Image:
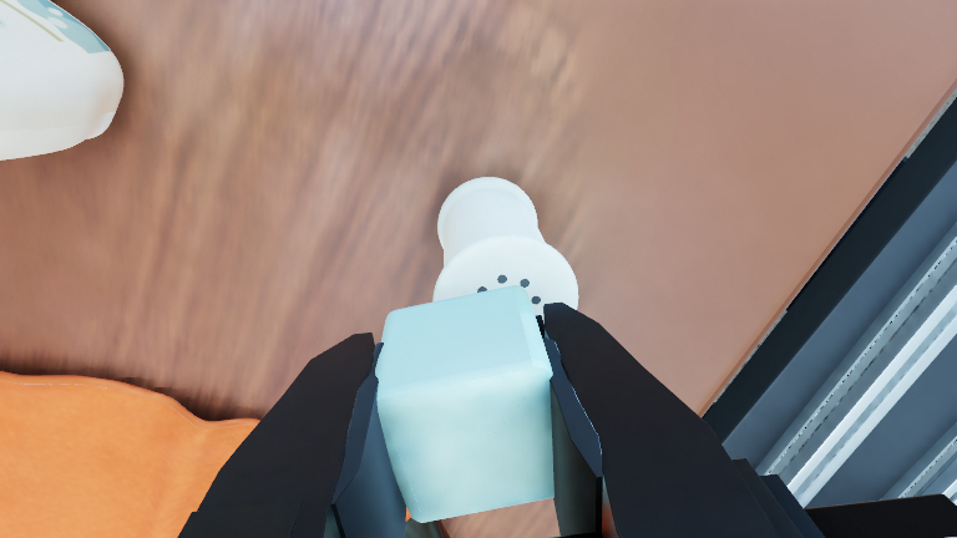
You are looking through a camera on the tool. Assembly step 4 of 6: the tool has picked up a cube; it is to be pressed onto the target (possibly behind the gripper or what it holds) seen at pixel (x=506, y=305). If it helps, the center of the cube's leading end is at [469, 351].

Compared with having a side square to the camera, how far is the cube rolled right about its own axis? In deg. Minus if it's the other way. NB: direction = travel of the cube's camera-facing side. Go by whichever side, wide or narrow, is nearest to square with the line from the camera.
-9
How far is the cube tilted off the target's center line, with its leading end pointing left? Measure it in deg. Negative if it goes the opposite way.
-1
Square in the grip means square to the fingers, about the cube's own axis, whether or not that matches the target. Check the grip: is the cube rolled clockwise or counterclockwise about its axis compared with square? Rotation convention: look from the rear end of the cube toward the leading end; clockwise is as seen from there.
counterclockwise
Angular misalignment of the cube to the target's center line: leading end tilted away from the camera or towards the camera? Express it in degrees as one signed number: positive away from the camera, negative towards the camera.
-1
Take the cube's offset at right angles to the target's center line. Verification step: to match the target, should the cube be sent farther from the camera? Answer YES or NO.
NO
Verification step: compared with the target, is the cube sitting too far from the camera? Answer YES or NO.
YES
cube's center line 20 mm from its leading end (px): [474, 429]
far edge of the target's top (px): [515, 366]
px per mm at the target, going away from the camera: 4.4
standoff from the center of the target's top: 10.5 mm
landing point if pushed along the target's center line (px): [466, 322]
